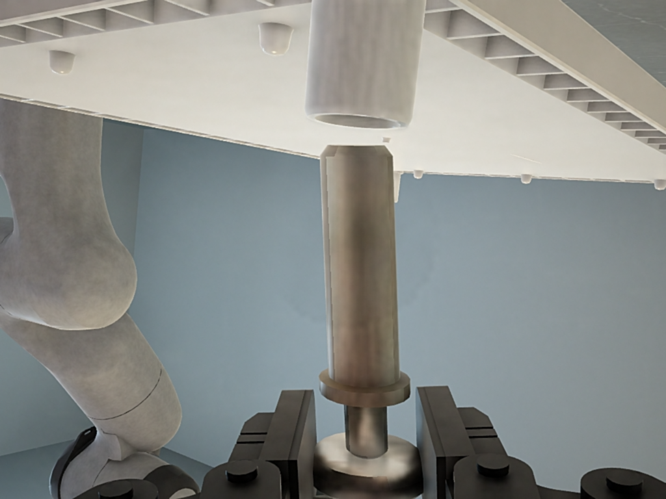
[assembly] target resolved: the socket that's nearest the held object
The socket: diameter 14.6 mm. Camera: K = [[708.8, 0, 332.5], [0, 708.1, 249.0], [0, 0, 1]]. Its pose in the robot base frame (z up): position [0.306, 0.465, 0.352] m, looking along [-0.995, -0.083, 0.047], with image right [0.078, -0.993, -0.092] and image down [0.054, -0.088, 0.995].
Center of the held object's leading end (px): (355, 143)
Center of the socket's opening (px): (357, 121)
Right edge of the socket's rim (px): (398, 125)
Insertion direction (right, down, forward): [0.09, -0.99, -0.05]
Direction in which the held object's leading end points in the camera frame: [-0.01, -0.97, -0.24]
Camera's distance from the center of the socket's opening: 13.3 cm
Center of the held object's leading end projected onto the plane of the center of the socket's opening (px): (357, 123)

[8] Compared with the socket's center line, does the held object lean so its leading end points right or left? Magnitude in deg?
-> 6° left

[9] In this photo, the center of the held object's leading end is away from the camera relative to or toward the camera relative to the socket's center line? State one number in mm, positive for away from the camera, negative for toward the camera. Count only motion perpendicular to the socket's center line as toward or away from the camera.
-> +1.7

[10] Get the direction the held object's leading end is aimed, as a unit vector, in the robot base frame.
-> [0.19, 0.12, -0.98]

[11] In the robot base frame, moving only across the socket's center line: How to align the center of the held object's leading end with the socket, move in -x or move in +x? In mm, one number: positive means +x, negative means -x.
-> +1.7

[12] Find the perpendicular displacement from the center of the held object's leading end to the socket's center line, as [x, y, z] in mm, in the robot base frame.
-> [1.7, 0.2, 0.0]

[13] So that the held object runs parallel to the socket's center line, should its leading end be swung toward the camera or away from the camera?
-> Away

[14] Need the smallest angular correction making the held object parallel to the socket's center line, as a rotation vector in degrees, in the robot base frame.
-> [-7, 11, 0]
